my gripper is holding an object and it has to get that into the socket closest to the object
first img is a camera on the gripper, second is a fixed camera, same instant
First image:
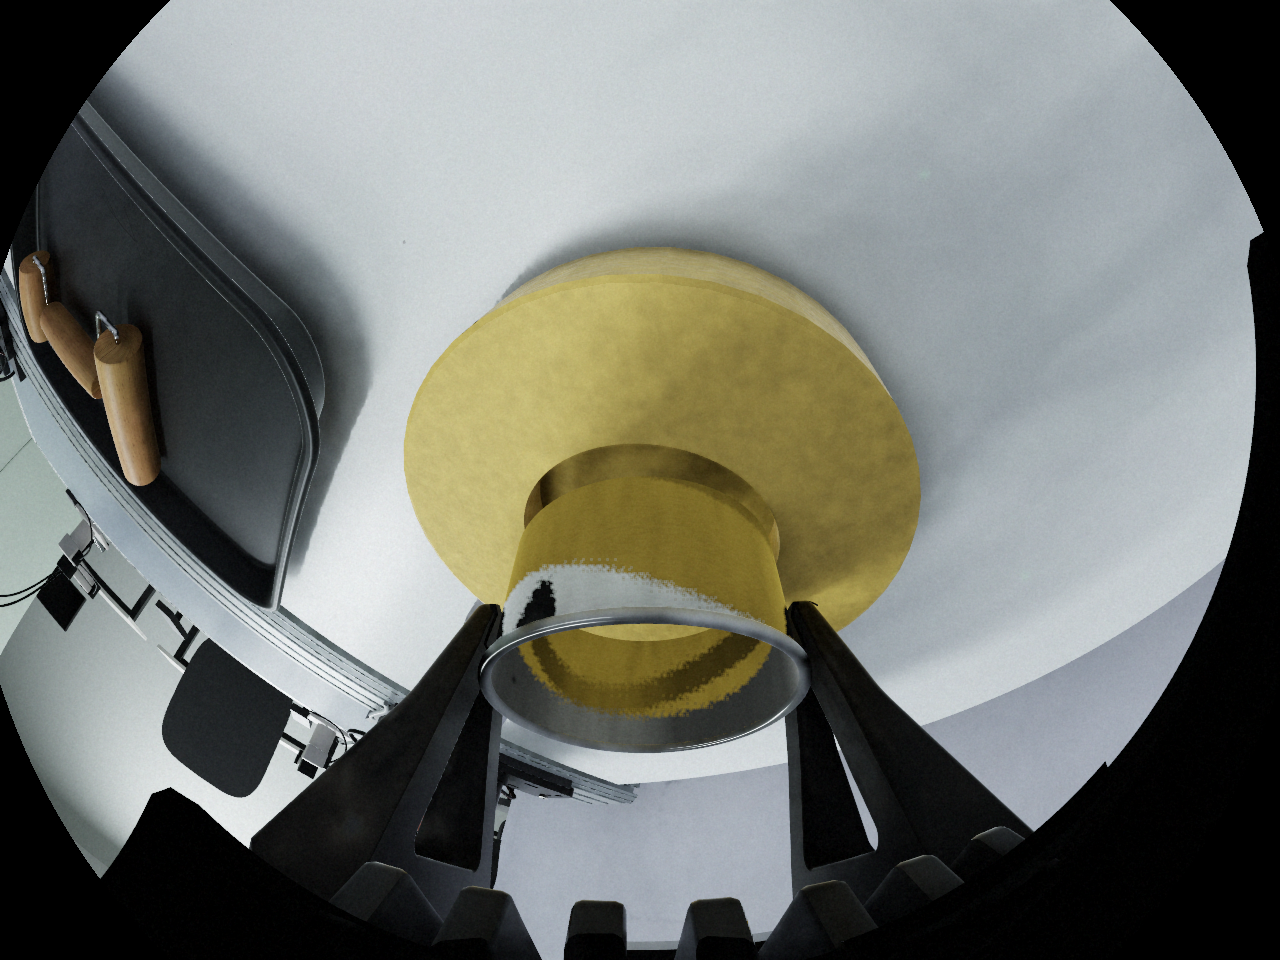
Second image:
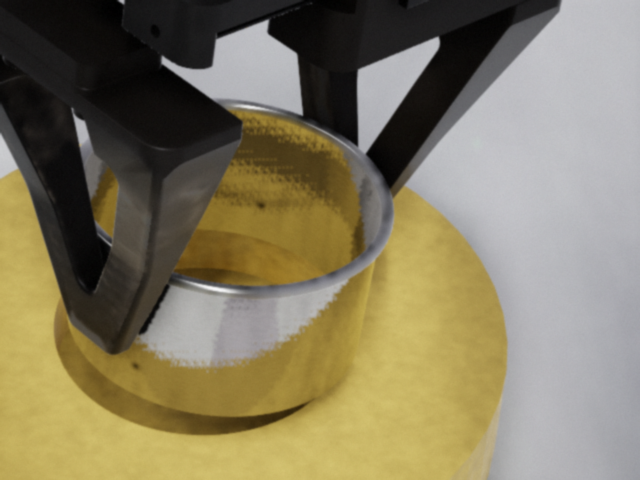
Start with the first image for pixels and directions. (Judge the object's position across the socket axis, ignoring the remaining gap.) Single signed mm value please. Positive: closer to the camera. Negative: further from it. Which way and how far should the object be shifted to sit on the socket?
4.0

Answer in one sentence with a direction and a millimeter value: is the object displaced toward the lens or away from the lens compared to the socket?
It is displaced 4.0 mm away from the lens.

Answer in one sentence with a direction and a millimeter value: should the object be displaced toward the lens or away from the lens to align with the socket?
It should be displaced 4.0 mm toward the lens.

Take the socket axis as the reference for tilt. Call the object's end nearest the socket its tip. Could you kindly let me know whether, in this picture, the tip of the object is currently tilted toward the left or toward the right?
The tip is tilted toward the left.

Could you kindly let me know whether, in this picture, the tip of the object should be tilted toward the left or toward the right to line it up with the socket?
The tip should be tilted toward the right.
